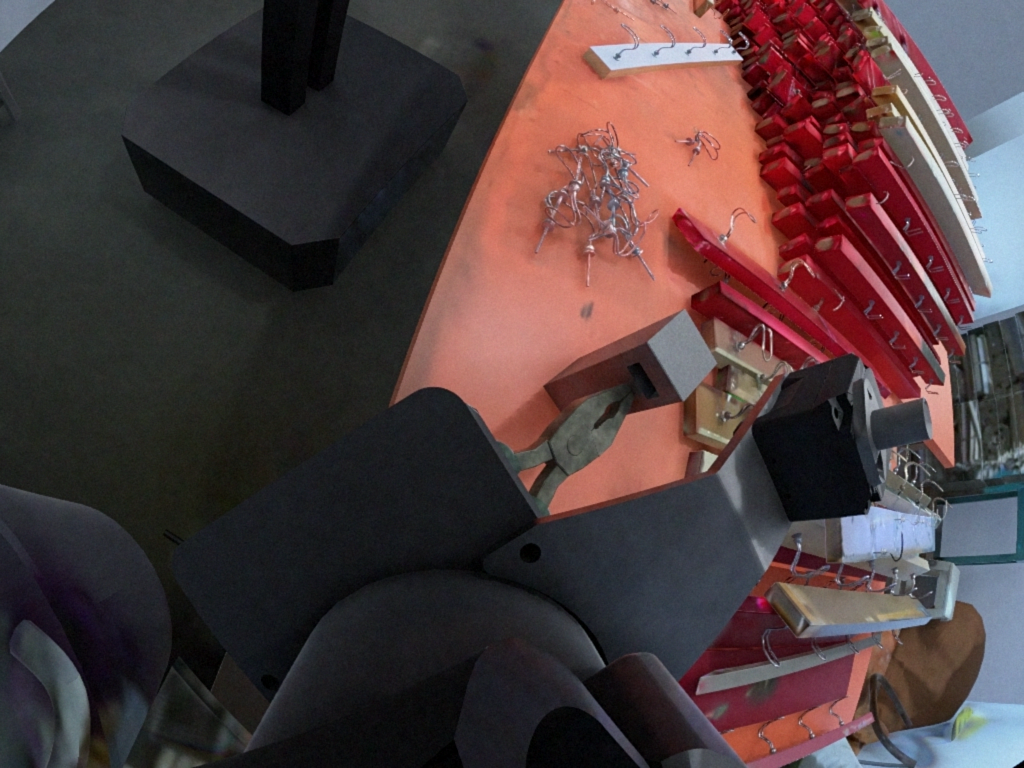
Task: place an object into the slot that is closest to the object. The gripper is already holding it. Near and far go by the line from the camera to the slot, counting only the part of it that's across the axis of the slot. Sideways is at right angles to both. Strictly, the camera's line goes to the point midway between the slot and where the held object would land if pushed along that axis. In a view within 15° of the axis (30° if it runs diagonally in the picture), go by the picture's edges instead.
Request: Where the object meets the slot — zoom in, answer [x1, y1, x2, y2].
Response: [530, 310, 670, 450]
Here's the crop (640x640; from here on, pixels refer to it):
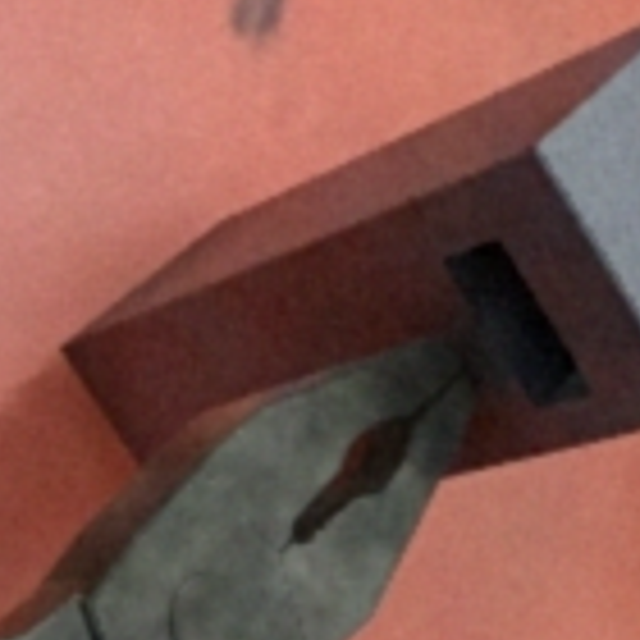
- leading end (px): (449, 369)
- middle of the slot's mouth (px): (517, 326)
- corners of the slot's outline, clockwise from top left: (441, 259), (498, 237), (595, 394), (535, 410)
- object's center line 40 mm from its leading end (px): (200, 592)
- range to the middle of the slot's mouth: 21.3 cm
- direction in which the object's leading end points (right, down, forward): [0.72, -0.52, 0.45]
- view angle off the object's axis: 52°
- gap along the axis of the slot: 0.7 mm
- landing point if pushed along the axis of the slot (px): (452, 366)
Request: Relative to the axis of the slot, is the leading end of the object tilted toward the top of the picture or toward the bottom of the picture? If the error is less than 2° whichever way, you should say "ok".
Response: ok
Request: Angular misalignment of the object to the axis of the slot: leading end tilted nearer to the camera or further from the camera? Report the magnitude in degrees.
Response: further, 1°
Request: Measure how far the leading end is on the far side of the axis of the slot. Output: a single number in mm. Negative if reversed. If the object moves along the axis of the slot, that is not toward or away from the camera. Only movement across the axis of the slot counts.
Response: +12.5
